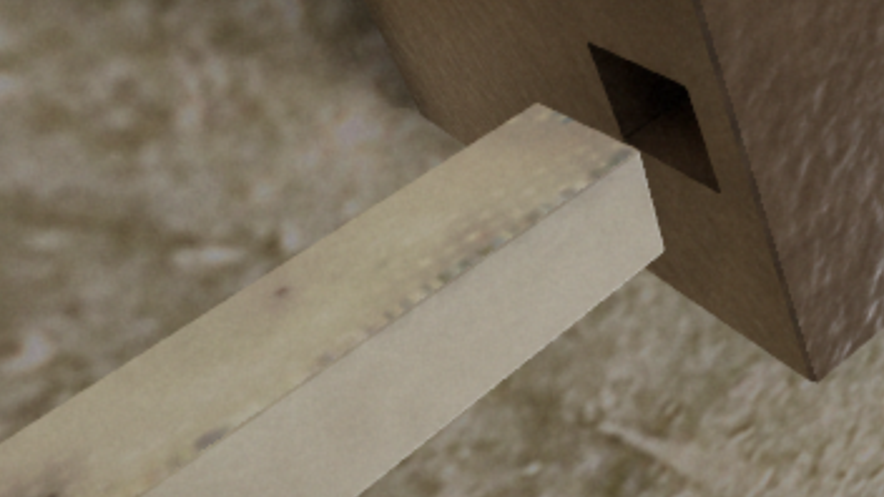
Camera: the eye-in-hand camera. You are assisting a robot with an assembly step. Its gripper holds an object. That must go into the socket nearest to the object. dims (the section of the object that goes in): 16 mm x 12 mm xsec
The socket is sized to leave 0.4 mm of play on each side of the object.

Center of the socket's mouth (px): [652, 116]
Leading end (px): [603, 171]
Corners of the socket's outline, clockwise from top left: [586, 40], [686, 86], [722, 195], [624, 141]
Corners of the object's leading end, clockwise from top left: [536, 100], [641, 147], [673, 247], [571, 192]
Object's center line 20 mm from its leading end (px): [426, 294]
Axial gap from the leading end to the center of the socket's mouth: 9 mm
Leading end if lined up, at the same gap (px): [581, 164]
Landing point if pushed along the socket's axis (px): [675, 121]
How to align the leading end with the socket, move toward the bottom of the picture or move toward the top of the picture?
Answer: Up
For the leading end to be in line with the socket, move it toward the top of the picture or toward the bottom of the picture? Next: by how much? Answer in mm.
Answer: 2 mm up
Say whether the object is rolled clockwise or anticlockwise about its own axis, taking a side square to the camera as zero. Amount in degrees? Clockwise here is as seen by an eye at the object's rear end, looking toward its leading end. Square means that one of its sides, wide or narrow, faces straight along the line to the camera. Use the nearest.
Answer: 36° clockwise
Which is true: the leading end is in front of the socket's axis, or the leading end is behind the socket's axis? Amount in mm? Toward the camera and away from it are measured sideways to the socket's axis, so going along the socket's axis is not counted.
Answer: 4 mm in front
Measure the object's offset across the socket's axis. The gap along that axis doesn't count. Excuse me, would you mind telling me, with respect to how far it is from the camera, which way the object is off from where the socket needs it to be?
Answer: Too near the camera
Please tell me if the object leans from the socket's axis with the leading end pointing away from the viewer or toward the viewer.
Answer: Away
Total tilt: 4°
